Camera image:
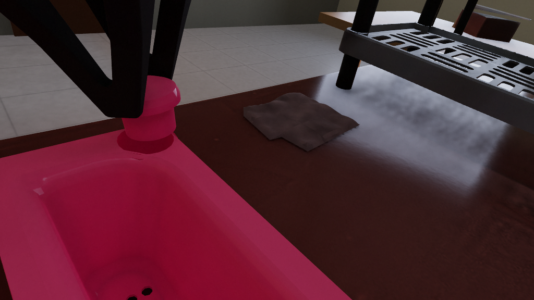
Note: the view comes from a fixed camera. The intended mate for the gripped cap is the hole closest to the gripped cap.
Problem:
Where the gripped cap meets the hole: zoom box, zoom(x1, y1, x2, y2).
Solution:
zoom(70, 90, 200, 220)
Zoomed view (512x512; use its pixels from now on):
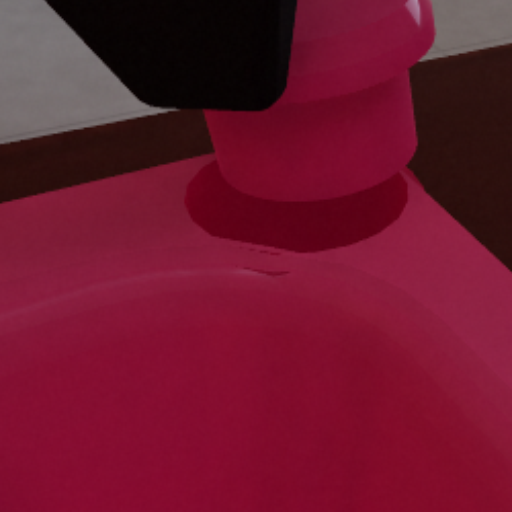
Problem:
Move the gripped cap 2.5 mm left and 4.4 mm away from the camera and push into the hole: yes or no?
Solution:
No. That move goes the wrong way. Swing the gripped cap's back end 7 degrees right, pivoting on its lower end. Move the gripped cap 2.5 mm left and 4.4 mm towards the camera. Then slide it straight in.
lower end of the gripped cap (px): (320, 150)
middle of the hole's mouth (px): (299, 193)
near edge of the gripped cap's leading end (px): (323, 199)
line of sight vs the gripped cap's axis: 61 degrees
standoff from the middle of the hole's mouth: 2.9 mm
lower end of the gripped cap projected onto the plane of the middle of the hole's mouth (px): (321, 172)
